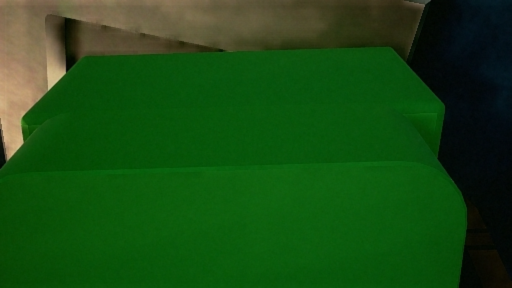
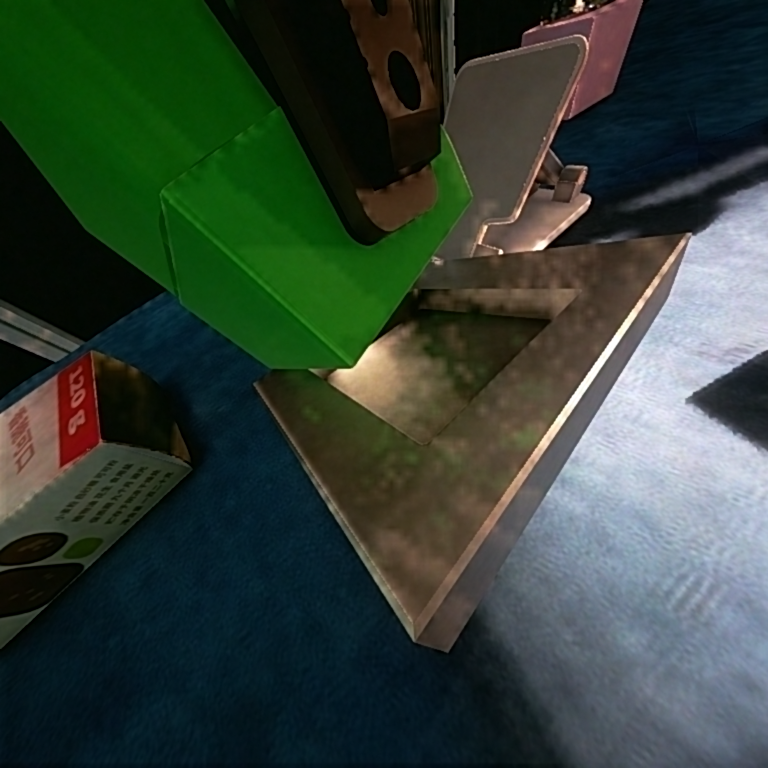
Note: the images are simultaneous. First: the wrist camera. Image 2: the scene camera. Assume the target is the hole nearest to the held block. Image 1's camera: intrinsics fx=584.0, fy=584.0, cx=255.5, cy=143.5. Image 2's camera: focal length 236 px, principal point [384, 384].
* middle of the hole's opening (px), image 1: [171, 149]
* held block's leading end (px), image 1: [235, 183]
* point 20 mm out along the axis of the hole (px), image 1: [147, 201]
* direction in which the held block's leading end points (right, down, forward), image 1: [-0.01, -0.40, 0.92]
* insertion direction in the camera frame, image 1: [0.17, -0.58, 0.79]
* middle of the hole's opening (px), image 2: [417, 334]
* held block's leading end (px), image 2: [354, 300]
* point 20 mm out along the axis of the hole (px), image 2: [398, 275]
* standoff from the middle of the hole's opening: 15 mm
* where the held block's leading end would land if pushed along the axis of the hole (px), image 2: [370, 336]
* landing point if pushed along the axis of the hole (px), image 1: [247, 145]
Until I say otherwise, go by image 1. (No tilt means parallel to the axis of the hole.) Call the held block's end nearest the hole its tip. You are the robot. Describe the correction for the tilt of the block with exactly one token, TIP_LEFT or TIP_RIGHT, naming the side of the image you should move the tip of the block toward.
TIP_RIGHT
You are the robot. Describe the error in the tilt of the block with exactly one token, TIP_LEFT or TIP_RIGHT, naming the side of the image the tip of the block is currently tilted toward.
TIP_LEFT
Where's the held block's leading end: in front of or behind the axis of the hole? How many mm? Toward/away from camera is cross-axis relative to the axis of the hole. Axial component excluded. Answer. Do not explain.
in front, 11 mm
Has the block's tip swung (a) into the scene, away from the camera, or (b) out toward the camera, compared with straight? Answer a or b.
a
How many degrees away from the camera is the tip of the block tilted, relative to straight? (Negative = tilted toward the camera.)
16°
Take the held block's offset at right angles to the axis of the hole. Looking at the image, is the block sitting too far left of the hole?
No
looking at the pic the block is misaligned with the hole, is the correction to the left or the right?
to the left
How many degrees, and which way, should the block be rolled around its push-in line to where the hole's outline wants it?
10° clockwise.
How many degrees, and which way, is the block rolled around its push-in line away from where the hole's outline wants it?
10° counterclockwise.
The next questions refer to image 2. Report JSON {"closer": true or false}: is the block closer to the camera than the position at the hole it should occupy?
{"closer": false}
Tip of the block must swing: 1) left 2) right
1
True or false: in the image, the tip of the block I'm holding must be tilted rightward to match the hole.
False
